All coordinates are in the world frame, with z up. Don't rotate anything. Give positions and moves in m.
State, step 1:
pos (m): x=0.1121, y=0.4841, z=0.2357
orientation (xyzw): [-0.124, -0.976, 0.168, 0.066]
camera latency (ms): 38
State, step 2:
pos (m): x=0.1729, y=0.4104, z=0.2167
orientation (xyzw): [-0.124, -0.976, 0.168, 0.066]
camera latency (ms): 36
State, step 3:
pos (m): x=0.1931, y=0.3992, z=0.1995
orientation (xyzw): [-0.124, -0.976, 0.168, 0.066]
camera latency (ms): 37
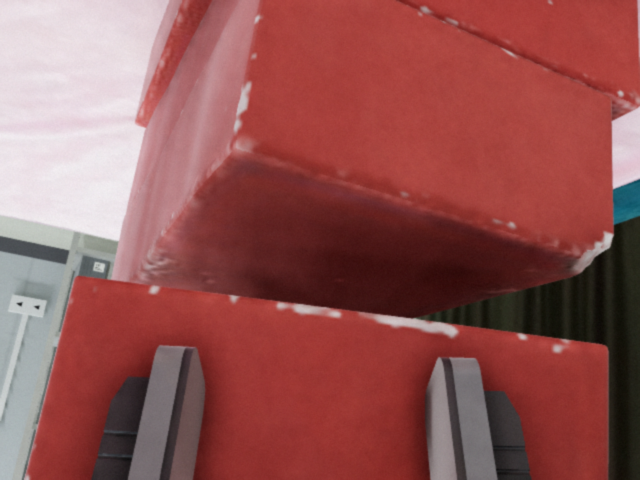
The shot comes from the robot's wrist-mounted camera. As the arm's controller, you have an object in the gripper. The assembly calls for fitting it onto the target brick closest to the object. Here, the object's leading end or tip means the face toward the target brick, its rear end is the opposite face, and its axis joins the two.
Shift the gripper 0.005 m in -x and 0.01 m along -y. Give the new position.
x=0.1881, y=0.3892, z=0.1995
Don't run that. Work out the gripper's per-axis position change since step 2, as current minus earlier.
x=0.0202, y=-0.0112, z=-0.0172
